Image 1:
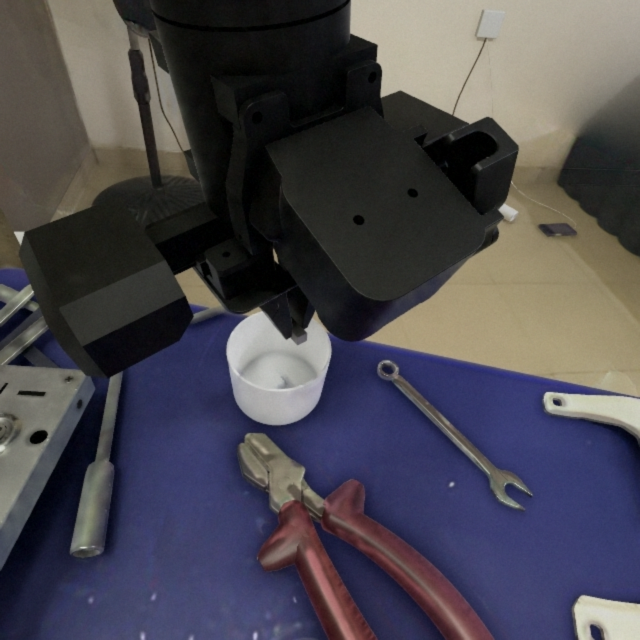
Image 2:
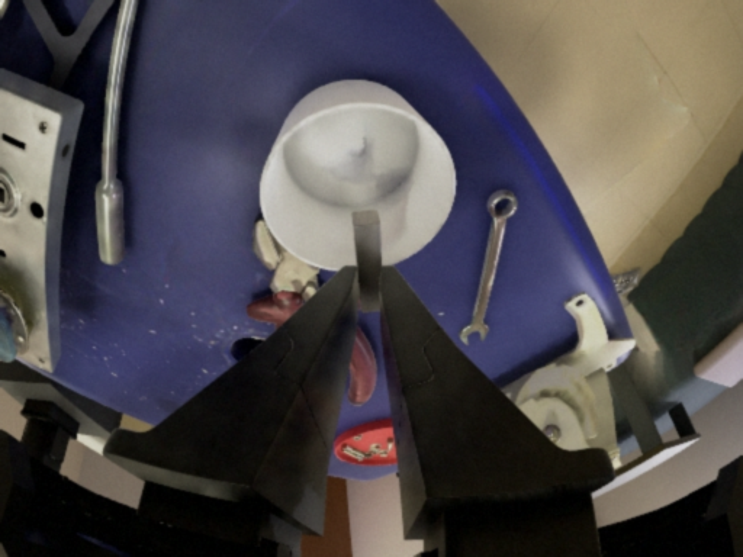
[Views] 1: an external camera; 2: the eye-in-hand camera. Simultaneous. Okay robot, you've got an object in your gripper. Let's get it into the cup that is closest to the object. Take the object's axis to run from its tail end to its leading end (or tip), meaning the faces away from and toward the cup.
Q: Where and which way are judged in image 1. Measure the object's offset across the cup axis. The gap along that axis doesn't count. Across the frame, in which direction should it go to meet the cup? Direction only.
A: left

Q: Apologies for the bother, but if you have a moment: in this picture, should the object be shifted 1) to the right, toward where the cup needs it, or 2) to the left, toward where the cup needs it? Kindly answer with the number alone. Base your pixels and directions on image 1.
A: 2

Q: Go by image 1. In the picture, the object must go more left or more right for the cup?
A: More left

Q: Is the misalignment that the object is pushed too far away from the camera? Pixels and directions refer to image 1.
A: No
